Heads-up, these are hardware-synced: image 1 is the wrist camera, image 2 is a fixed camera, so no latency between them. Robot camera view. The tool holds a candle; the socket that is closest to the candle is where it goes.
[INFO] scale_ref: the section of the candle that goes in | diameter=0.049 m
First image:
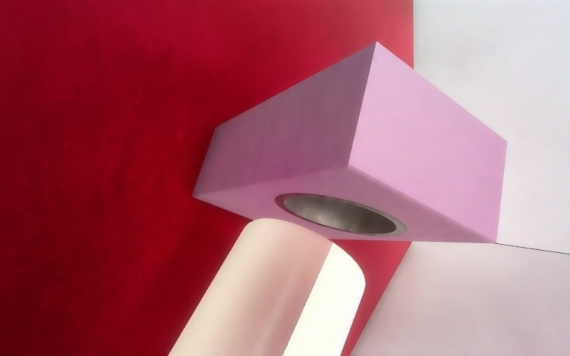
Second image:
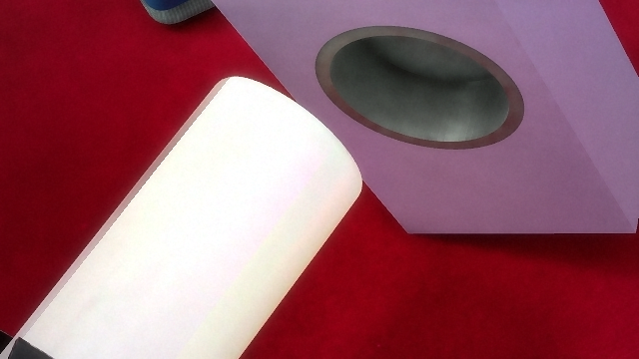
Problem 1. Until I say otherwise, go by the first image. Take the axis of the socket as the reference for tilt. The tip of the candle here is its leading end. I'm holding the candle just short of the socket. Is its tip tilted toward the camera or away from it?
Away from the camera.
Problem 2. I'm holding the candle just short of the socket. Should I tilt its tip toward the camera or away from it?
Toward the camera.
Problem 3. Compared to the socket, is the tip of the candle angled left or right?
Right.
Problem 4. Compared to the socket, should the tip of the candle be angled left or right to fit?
Left.
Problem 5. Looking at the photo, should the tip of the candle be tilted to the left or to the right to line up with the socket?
To the left.
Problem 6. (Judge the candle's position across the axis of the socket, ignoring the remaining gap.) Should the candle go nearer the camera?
No
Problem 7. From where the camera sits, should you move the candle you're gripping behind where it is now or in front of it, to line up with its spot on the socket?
Behind
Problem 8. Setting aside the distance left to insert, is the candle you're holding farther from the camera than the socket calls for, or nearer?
Nearer
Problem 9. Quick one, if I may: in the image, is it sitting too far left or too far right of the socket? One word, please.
left
